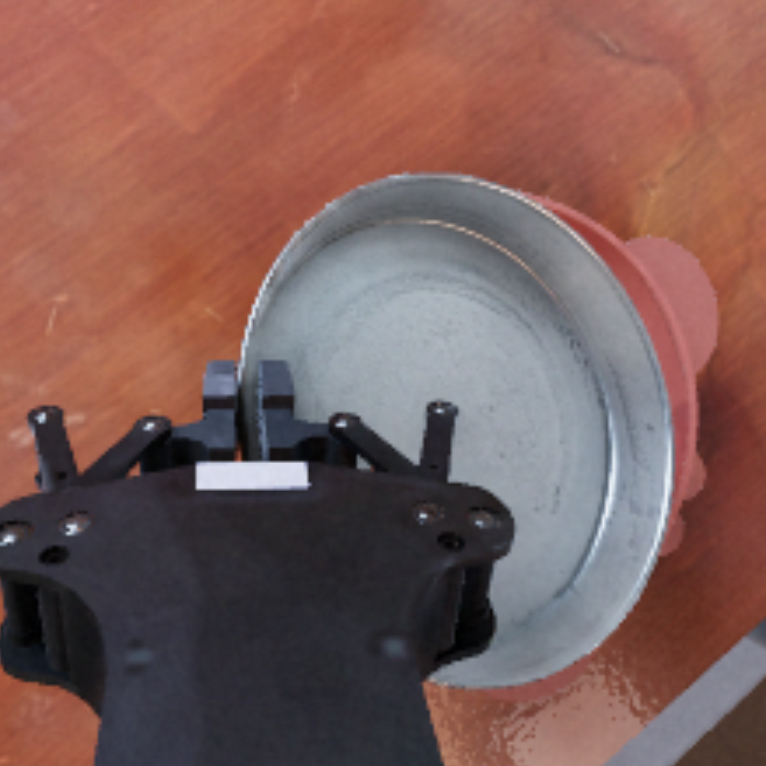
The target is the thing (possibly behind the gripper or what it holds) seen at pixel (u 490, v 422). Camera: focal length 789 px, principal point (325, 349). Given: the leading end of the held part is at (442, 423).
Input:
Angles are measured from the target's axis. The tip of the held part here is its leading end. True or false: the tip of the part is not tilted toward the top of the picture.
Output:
True
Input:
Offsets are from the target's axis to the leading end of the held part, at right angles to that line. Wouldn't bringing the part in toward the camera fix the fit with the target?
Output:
No
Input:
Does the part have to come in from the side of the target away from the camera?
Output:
No
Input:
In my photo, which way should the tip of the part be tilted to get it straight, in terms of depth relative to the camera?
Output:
Away from the camera
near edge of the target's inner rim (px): (277, 357)
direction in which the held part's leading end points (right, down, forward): [-0.41, 0.22, 0.89]
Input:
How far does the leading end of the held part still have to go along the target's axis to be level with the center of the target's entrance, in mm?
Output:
Hard to tell at this size: probably 16 to 44 mm. A closer look would help.
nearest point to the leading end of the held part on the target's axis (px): (523, 432)
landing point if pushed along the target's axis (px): (416, 414)
